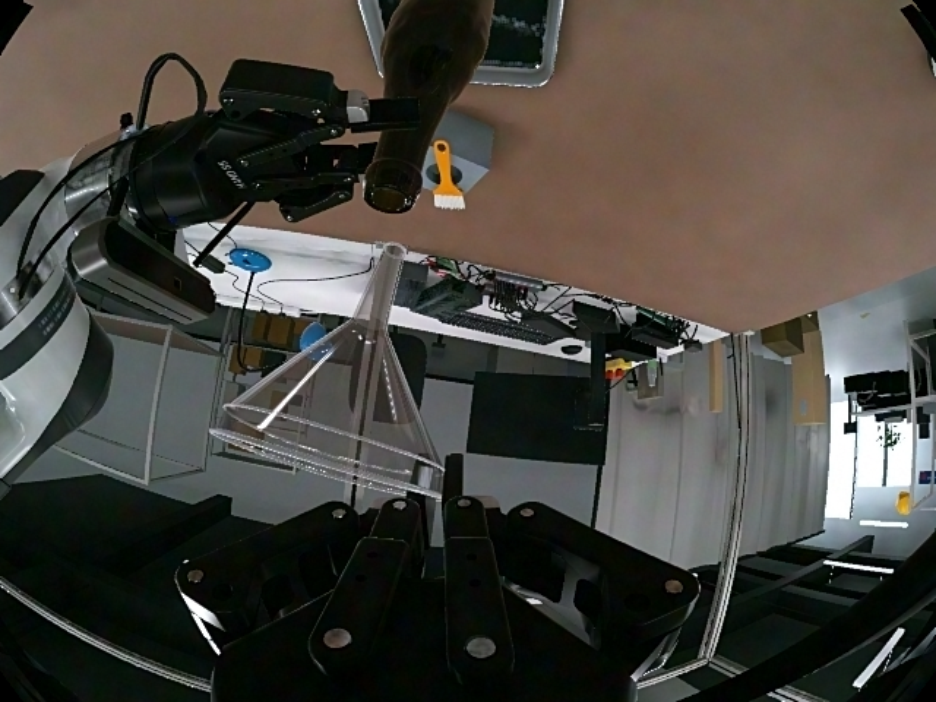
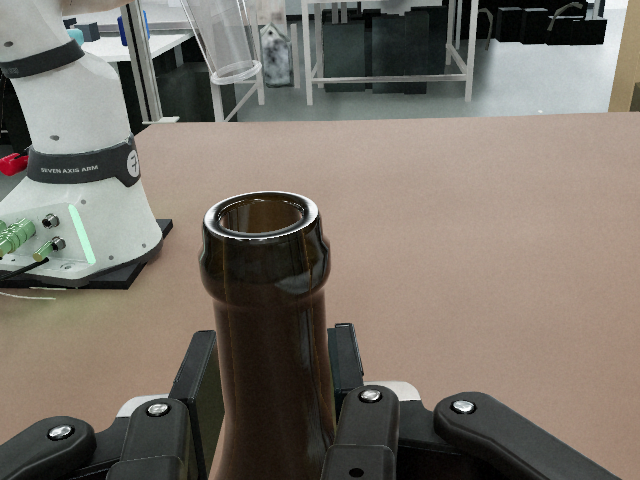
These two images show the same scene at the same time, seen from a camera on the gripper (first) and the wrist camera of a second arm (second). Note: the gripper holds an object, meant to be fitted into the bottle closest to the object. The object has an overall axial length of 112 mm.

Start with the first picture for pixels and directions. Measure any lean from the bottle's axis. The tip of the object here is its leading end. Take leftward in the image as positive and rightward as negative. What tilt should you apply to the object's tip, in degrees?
7°
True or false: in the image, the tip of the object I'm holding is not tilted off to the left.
True
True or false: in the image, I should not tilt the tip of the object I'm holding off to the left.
False
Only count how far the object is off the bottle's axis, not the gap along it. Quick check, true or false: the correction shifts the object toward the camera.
False
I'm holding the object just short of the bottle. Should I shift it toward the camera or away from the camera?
I should shift it away from the camera.
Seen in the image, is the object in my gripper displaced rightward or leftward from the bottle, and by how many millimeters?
Rightward, 9.3 mm
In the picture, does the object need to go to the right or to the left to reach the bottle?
It needs to go to the left.
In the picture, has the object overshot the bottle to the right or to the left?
It has overshot to the right.
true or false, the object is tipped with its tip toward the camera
false
